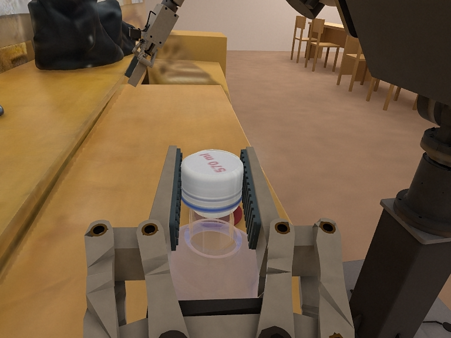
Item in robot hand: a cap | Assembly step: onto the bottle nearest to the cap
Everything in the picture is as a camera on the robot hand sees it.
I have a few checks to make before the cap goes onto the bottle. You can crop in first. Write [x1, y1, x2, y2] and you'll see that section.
[160, 140, 270, 250]
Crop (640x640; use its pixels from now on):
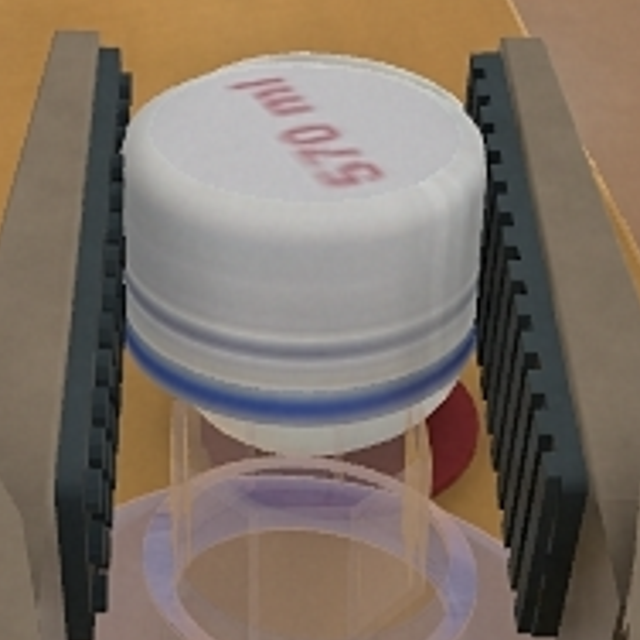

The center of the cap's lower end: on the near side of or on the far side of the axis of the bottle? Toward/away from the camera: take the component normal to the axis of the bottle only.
Near side

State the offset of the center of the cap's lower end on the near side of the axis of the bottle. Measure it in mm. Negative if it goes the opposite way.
5

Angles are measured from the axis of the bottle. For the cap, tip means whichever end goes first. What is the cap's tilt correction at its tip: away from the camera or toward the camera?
The tip needs 3° away from the camera.
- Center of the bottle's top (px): (298, 431)
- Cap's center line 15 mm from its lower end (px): (304, 186)
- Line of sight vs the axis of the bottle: 52°
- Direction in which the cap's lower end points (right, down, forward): [-0.04, 0.89, 0.45]
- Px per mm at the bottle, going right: 9.7
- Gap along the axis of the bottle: 17 mm
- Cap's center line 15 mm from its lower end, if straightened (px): (302, 190)
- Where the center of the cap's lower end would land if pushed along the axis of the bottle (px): (298, 462)
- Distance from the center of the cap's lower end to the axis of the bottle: 5 mm
